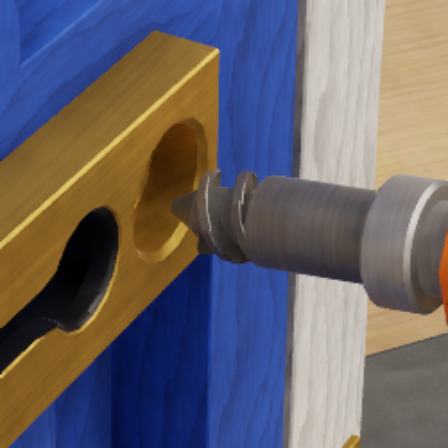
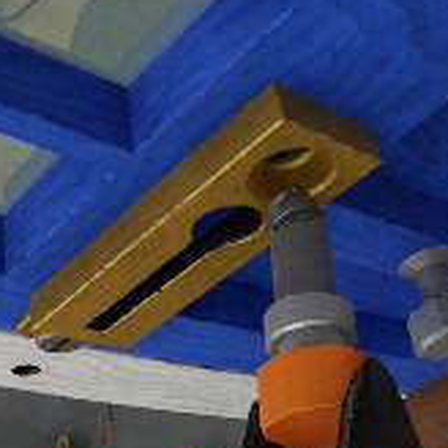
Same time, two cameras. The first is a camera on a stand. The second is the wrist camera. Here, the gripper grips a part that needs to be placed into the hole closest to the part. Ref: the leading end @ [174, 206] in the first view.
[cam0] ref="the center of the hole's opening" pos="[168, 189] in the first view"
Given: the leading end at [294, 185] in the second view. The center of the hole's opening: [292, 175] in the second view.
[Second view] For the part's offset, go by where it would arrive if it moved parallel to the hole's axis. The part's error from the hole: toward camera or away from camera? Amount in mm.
Away from camera, 2 mm.
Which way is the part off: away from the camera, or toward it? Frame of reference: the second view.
away
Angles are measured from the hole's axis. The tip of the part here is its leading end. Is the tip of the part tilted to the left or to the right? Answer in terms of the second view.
The tip is tilted to the right.
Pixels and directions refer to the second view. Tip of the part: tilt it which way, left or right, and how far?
6.8° to the left
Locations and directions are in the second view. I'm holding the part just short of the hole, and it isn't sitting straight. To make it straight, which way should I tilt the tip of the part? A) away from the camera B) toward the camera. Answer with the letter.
B
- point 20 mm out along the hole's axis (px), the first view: [306, 231]
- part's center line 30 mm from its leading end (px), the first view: [379, 238]
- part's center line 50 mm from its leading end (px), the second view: [319, 404]
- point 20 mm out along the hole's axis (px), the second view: [314, 257]
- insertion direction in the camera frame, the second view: [-0.25, -0.77, 0.59]
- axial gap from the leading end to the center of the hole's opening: 2 mm
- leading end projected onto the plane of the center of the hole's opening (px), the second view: [292, 180]
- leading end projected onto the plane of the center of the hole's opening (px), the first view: [163, 203]
